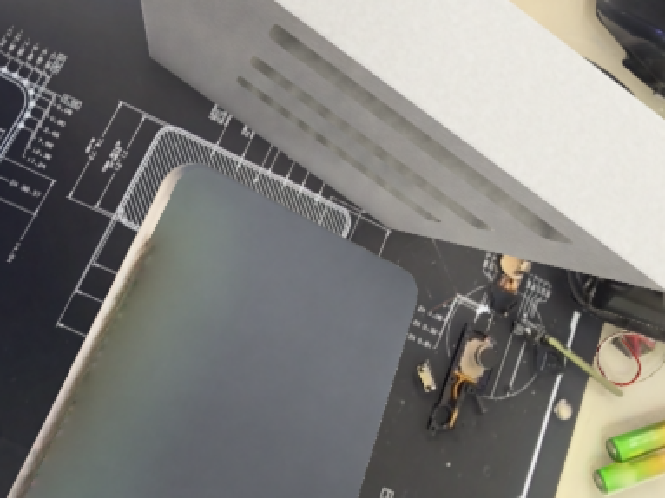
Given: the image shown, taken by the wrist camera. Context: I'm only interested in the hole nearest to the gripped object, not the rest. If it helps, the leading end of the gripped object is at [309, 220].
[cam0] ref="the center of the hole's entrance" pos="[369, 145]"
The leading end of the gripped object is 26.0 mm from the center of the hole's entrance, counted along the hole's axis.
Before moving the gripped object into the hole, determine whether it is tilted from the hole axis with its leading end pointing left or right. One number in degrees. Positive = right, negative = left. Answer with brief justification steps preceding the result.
Leading end at [309, 220]
50 mm back along its center line: [228, 427]
If it were straight, that would be at [193, 401]
The difference has a component of 43.1 px right
At about 4.42 px/mm, that's 43.1 / 4.42 = 9.8 mm
Its back end leans asin(9.8 / 50) = 11° that way, so its leading end points left
Answer: -11

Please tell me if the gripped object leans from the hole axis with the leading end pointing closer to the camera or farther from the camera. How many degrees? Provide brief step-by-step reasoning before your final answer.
If it were straight, the gripped object would be seen about 86° from end-on
It's seen about 81° from end-on
Its back end leans 86 - 81 = 5° closer to the camera, so its leading end points farther from the camera
Answer: farther, 5 deg

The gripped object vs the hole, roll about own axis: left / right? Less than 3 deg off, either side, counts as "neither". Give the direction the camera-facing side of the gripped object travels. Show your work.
Across its leading end, its midline runs from [191, 158] to [407, 273]
Matched to the hole, that would run from [183, 161] to [428, 277]
So it's rolled about 15° right
Answer: right

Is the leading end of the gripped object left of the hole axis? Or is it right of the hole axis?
left

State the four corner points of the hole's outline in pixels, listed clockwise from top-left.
[253, 54], [496, 231], [474, 227], [247, 62]

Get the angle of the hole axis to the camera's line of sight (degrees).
76 deg

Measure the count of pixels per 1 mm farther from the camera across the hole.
0.9

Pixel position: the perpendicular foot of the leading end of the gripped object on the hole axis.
[318, 227]

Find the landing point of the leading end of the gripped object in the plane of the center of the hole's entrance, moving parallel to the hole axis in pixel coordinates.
[361, 138]
